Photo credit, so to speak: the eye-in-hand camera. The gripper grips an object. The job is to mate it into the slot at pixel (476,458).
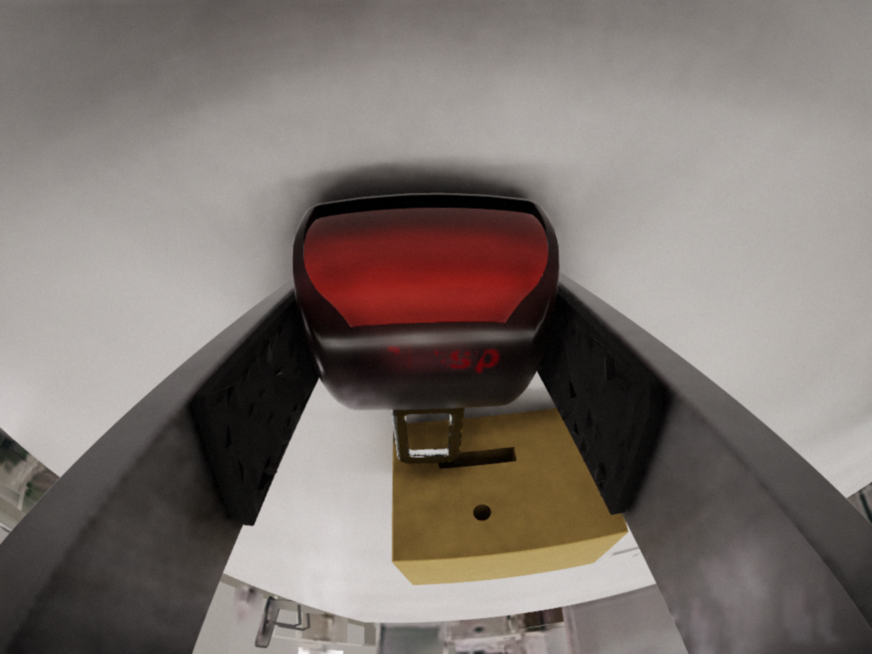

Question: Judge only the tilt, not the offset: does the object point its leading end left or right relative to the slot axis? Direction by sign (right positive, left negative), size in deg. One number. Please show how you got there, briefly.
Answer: Leading end at (428, 460)
50 mm back along its center line: (426, 356)
If it were straight, that would be at (406, 364)
The difference has a component of 20.5 px right
At about 4.17 px/mm, that's 20.5 / 4.17 = 4.9 mm
Its rear end leans asin(4.9 / 50) = 6° that way, so its leading end points left
Answer: -6
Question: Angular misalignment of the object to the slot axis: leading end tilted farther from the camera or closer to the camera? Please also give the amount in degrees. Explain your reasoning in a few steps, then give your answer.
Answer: If it were straight, the object would be seen about 28° from end-on
It's seen about 30° from end-on
Its rear end leans 30 - 28 = 2° farther from the camera, so its leading end points closer to the camera
Answer: closer, 2°
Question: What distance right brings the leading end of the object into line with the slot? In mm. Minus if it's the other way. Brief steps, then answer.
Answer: Leading end at (428, 460), slot at (476, 458)
Gap along the axis ≈ 1.5 mm
Pushed straight in, it lands at (429, 462)
Its miss has a component of 47.2 px left
Scale that way ≈ 2.97 px/mm
Offset = 47.2 / 2.97 = 15.9 mm
Answer: 15.9
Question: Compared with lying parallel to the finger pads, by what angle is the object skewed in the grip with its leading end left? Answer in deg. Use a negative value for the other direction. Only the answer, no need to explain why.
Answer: 1
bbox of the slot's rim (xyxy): [436, 447, 516, 468]
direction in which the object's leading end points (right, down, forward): [-0.01, 0.75, 0.66]
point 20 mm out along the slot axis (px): (475, 427)
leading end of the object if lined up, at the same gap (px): (476, 456)
